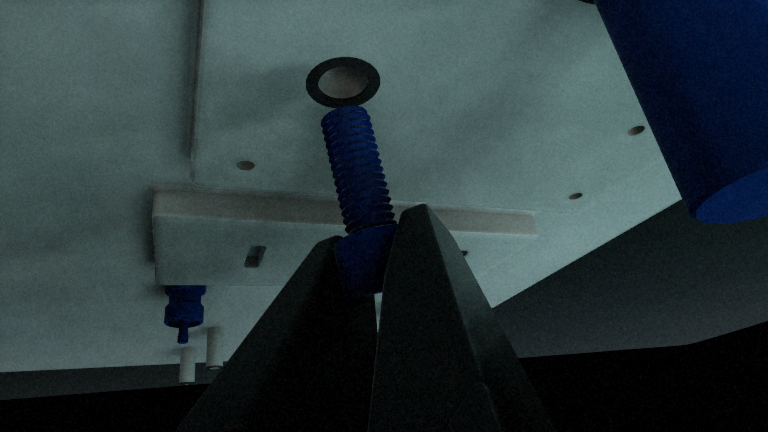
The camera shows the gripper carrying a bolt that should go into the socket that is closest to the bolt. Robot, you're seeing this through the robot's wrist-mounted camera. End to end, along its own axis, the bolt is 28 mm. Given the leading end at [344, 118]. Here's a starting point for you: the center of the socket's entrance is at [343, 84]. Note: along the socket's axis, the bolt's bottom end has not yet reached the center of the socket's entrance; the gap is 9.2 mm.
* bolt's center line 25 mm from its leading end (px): [380, 265]
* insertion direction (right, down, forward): [-0.12, -0.89, 0.44]
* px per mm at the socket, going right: 5.7
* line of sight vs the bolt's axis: 63.9°
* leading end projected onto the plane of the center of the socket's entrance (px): [340, 75]
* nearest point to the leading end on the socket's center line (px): [348, 126]

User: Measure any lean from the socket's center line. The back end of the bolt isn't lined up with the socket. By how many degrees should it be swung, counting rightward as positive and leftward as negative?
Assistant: -6.7°

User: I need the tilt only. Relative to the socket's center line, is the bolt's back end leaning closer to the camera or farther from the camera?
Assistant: farther

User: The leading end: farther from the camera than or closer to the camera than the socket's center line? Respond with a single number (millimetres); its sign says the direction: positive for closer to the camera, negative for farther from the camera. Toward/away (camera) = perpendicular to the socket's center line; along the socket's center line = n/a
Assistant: 2.3

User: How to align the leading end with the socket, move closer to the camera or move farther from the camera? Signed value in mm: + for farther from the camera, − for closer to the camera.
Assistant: 2.3

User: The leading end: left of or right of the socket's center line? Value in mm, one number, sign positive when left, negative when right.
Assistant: 0.4

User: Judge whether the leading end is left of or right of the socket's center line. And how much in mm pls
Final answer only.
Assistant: left, 0.4 mm
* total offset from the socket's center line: 2.3 mm
